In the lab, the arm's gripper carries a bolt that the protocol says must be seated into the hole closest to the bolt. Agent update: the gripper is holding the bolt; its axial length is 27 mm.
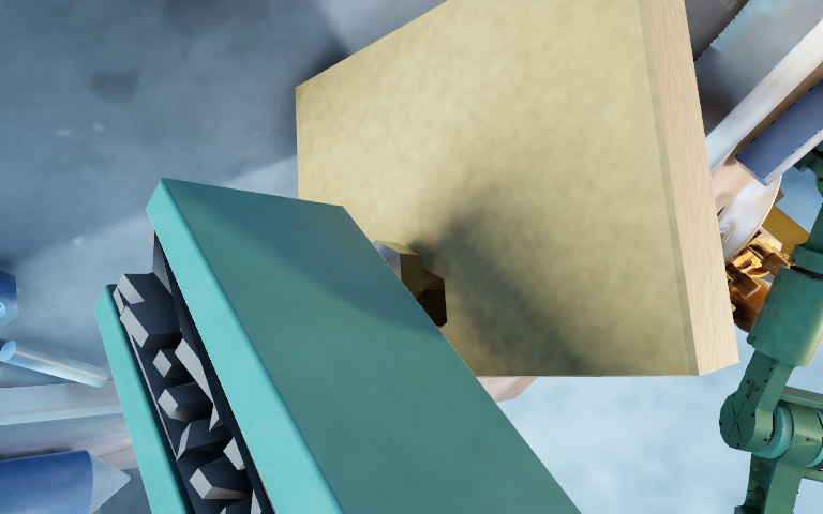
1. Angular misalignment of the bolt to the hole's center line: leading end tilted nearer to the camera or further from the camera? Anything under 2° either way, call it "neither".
neither
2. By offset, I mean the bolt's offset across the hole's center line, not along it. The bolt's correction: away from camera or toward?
Toward the camera.
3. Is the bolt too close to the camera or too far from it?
Too far
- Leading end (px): (399, 277)
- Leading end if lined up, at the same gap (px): (406, 304)
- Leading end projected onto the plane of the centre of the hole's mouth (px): (409, 278)
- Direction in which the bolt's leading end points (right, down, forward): [0.66, 0.07, 0.75]
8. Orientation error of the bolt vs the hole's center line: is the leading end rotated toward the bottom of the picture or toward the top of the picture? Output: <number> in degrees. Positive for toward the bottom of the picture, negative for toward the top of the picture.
0
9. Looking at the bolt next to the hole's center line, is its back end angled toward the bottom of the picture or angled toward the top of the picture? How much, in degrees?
0°
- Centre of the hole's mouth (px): (416, 304)
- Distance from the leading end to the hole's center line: 4.6 mm
